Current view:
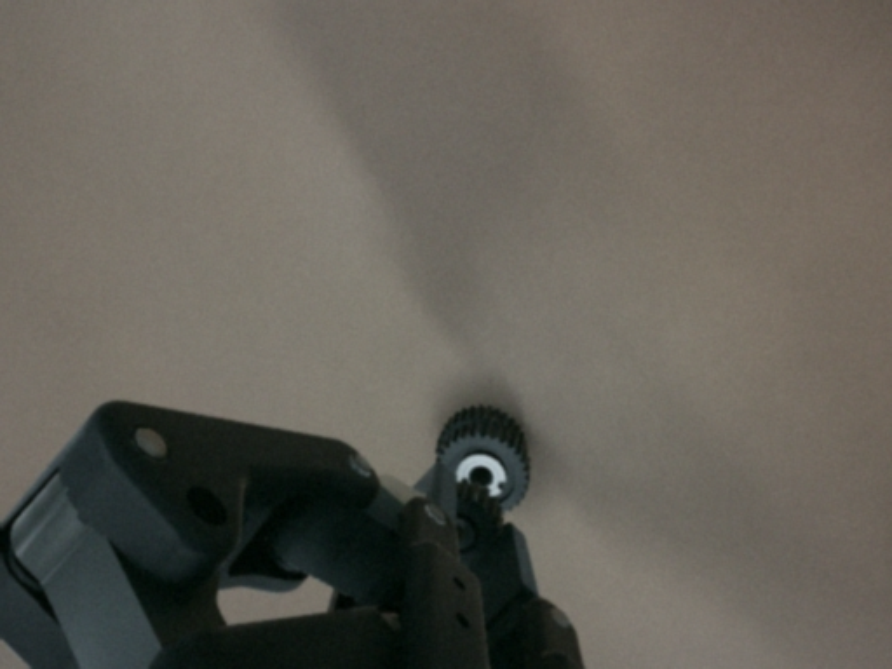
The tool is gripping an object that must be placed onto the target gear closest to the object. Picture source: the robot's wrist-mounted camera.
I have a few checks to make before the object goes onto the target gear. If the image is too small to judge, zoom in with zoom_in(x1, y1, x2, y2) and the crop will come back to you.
zoom_in(360, 360, 620, 620)
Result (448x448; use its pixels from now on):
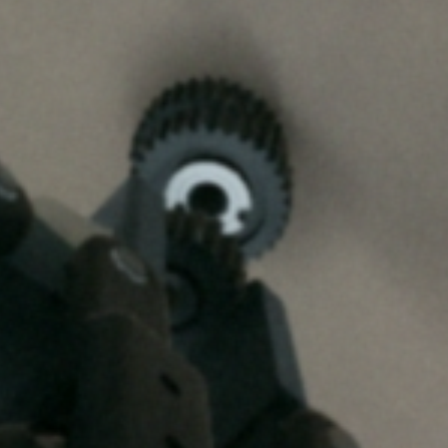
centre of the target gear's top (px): x=207, y=201
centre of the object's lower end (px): x=176, y=263
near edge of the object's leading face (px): x=191, y=203
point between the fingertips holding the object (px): x=169, y=282
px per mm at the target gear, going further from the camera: 4.5
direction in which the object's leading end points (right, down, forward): [0.18, -0.28, 0.94]
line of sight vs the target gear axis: 29.7°
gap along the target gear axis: 40.3 mm
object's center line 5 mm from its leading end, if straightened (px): x=171, y=281
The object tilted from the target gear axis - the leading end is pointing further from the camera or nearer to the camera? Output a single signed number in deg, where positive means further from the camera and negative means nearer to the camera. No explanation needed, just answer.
-0.2
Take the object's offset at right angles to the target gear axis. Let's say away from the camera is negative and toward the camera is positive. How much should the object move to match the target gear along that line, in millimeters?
-10.7 mm
